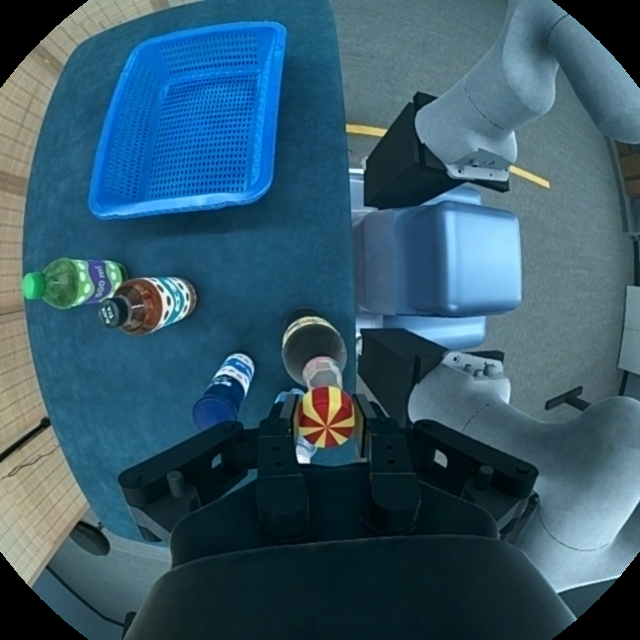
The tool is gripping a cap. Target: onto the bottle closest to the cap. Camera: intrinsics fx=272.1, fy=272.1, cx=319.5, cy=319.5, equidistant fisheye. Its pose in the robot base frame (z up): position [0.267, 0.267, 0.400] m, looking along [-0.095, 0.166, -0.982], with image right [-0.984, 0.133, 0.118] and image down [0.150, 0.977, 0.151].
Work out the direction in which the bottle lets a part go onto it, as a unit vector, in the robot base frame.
[0.00, 0.00, -1.00]
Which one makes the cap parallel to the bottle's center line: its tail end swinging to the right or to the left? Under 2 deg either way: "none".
Right
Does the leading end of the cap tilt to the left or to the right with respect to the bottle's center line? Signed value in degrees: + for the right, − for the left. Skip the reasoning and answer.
6.7
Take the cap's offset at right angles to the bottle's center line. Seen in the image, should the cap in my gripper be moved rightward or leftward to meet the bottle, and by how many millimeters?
Rightward, 4.9 mm
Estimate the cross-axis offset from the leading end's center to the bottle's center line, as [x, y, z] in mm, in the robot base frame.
[-5.0, 0.3, 0.0]
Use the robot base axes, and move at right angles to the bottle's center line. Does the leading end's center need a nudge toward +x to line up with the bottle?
No
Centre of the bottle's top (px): [325, 384]
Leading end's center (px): [325, 410]
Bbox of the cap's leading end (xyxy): [298, 385, 353, 432]
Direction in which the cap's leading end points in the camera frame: [-0.01, -0.19, 0.98]
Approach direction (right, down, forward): [-0.12, -0.15, 0.98]
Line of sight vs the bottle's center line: 23.6 deg
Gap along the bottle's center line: 38.9 mm
